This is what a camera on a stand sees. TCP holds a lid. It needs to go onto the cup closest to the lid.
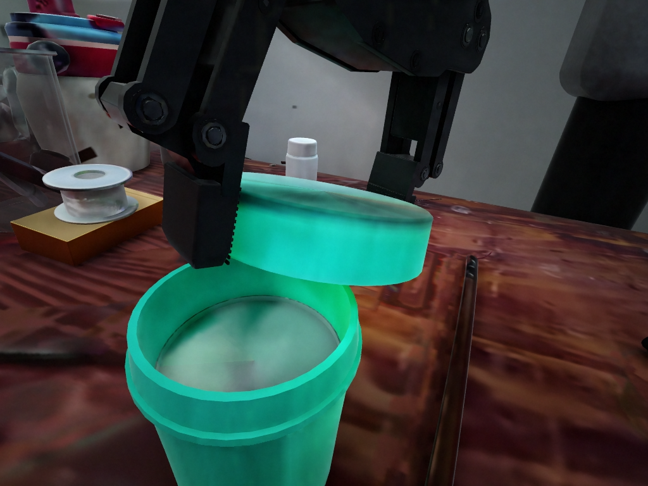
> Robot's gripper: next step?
Swing the lid's top 8° left and 12° toward the camera, pivoting on its leading end. Shift the lid 18.7 mm left and 16.7 mm toward the camera. Then slide it straight on.
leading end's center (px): (315, 240)
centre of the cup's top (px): (250, 302)
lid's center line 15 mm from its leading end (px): (323, 192)
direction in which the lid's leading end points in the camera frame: [-0.18, 0.95, 0.27]
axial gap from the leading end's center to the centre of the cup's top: 10.5 mm
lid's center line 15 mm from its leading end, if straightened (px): (318, 194)
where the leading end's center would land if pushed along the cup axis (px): (313, 268)
